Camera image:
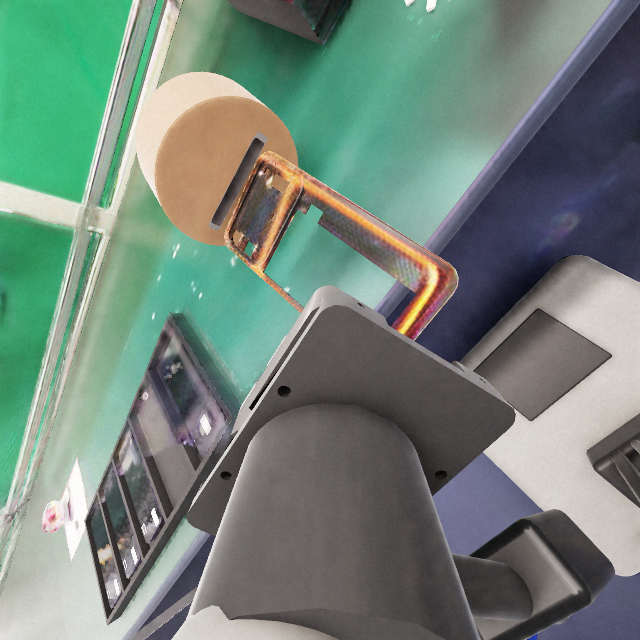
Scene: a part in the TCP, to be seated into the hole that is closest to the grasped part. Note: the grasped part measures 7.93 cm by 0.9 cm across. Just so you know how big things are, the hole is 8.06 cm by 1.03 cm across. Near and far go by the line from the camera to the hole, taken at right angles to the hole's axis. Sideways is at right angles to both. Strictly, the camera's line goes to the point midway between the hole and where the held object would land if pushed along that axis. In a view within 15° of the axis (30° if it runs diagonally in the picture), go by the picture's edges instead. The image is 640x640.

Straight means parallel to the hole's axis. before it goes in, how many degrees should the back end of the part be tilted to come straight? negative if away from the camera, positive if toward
+6°

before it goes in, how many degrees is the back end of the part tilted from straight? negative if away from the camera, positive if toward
-6°

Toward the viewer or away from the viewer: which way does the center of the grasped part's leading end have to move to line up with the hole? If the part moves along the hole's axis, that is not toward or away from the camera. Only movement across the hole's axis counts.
away

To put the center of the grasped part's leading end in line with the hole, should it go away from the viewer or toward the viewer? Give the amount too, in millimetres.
away, 7.8 mm

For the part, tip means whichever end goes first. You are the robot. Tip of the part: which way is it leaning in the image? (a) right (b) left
b

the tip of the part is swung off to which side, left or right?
left

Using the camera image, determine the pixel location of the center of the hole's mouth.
(236, 185)

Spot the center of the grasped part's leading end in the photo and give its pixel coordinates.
(243, 197)

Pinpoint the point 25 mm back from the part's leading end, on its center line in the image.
(263, 213)

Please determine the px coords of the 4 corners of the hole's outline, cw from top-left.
(254, 136), (264, 143), (220, 226), (210, 222)

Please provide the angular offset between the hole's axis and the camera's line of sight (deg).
35°

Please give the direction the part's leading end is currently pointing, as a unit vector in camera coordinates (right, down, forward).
[-0.70, -0.62, 0.35]

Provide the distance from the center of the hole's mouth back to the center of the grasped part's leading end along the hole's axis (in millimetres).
28.9 mm

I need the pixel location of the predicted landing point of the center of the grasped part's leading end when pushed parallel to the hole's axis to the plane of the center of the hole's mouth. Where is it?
(228, 179)
